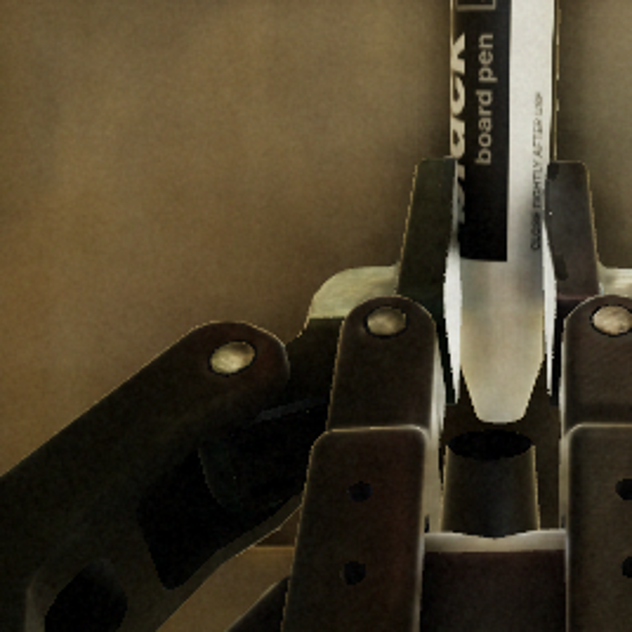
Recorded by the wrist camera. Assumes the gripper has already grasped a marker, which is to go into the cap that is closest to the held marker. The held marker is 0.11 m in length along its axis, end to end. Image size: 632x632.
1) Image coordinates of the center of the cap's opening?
(490, 445)

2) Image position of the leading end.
(500, 414)

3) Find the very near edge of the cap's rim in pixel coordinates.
(489, 461)

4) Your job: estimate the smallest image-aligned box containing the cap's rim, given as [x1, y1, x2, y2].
[447, 432, 531, 461]

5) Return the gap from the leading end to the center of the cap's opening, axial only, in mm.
5 mm

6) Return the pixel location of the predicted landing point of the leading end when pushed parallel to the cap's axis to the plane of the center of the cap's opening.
(500, 441)

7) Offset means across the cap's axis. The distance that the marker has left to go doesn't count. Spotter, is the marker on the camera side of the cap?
No

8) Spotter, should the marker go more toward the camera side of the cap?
Yes
